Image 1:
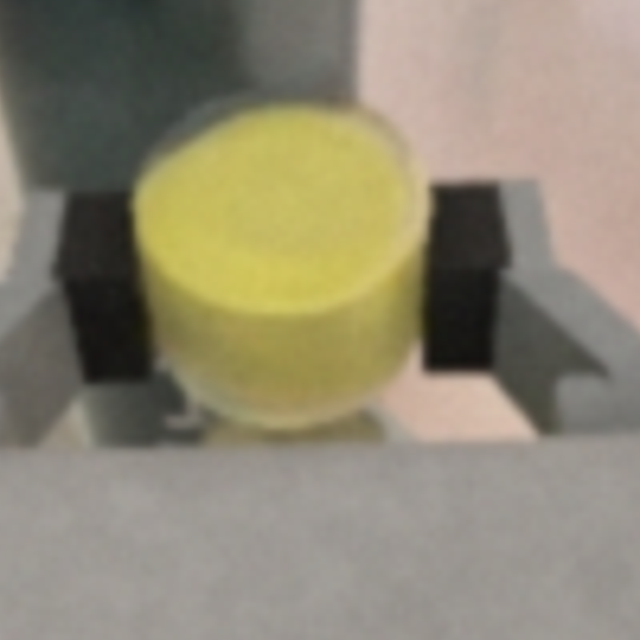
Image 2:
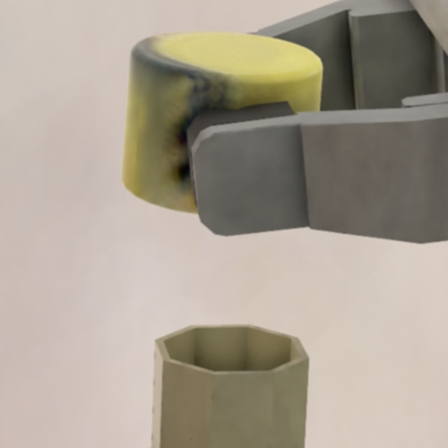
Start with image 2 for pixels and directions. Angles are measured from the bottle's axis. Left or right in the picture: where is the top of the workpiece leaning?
Right

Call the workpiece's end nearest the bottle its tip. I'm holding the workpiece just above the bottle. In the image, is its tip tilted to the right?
No

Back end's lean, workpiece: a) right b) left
a

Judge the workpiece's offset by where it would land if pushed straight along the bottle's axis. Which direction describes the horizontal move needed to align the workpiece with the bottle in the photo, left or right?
Right

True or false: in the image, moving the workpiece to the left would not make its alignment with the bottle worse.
False
